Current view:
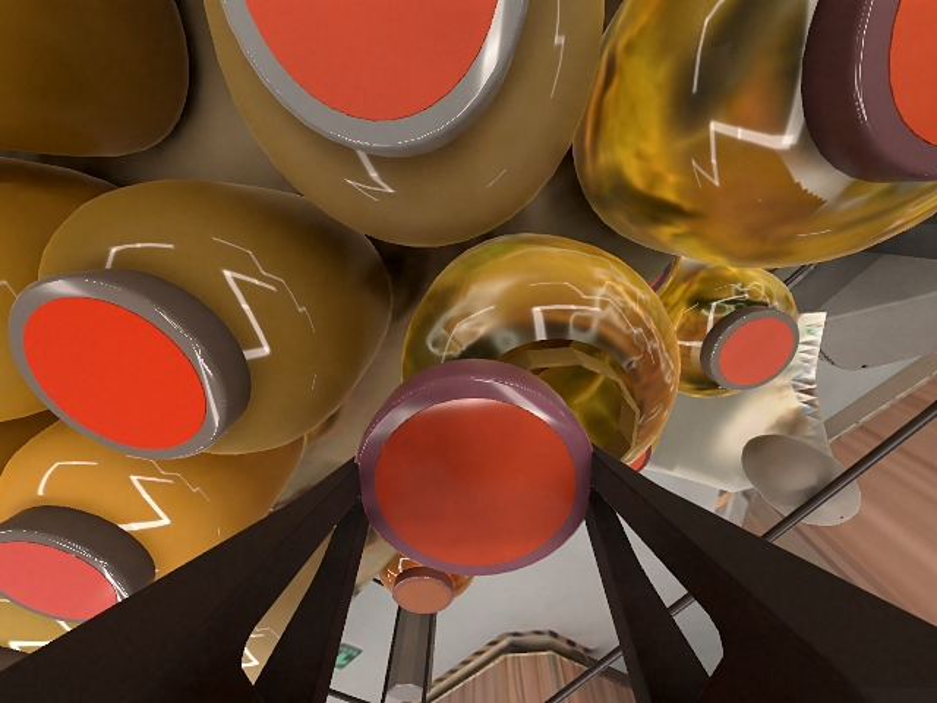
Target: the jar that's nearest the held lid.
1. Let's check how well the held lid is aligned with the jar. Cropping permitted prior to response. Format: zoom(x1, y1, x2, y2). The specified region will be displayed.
zoom(240, 123, 820, 703)
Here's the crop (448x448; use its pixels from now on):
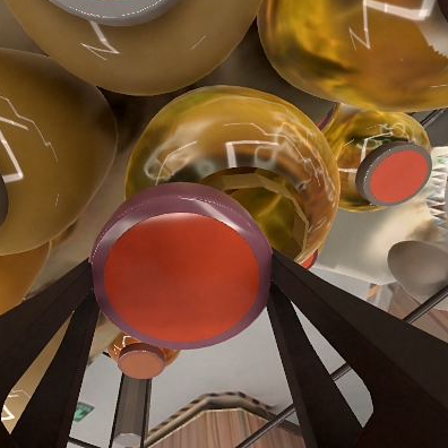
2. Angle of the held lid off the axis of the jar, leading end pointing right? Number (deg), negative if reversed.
-1
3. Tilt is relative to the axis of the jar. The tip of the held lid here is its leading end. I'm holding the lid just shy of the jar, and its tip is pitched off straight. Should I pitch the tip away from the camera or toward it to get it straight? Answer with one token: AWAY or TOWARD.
TOWARD
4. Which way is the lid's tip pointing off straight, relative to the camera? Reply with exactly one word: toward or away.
away
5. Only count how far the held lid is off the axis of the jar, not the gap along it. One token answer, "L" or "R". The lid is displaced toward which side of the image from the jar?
L
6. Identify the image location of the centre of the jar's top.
[243, 241]
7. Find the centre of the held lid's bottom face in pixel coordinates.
[181, 259]
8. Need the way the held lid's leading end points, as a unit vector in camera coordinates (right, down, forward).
[0.01, -0.29, 0.96]
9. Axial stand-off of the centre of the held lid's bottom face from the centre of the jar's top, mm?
11.6 mm
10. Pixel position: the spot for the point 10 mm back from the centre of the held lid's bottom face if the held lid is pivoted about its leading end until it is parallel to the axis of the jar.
[181, 276]
